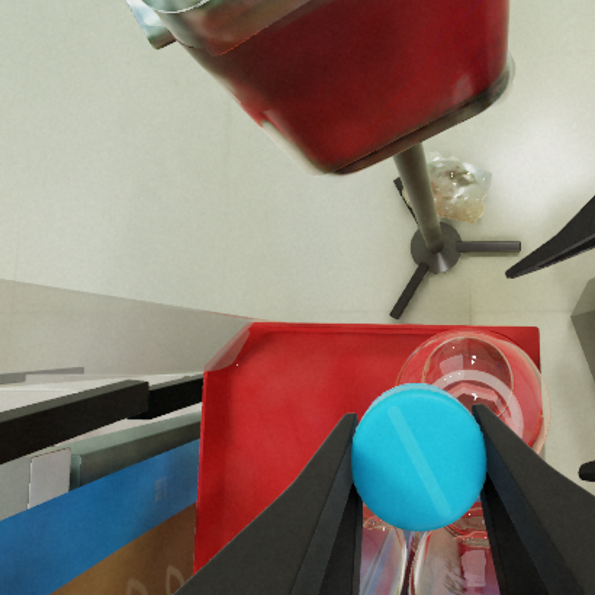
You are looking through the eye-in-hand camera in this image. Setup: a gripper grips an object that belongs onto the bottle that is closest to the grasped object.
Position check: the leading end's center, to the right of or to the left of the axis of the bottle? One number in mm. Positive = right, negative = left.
-13.3
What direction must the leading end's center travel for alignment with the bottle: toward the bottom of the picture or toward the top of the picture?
up
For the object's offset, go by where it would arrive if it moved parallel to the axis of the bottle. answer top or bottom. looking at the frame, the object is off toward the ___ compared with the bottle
bottom
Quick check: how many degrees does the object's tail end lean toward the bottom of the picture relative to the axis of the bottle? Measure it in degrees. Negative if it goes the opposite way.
-2
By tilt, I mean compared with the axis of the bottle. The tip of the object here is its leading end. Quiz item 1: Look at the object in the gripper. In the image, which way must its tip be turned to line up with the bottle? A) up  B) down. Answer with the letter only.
A
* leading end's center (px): (416, 442)
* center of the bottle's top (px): (469, 434)
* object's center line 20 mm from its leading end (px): (418, 460)
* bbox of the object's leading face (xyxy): [357, 382, 475, 504]
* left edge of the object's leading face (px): (357, 442)
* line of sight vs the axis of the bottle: 11°
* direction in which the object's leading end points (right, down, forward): [0.02, 0.14, 0.99]
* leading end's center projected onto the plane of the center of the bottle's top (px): (419, 437)
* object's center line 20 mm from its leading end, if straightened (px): (406, 463)
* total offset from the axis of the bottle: 13.4 mm
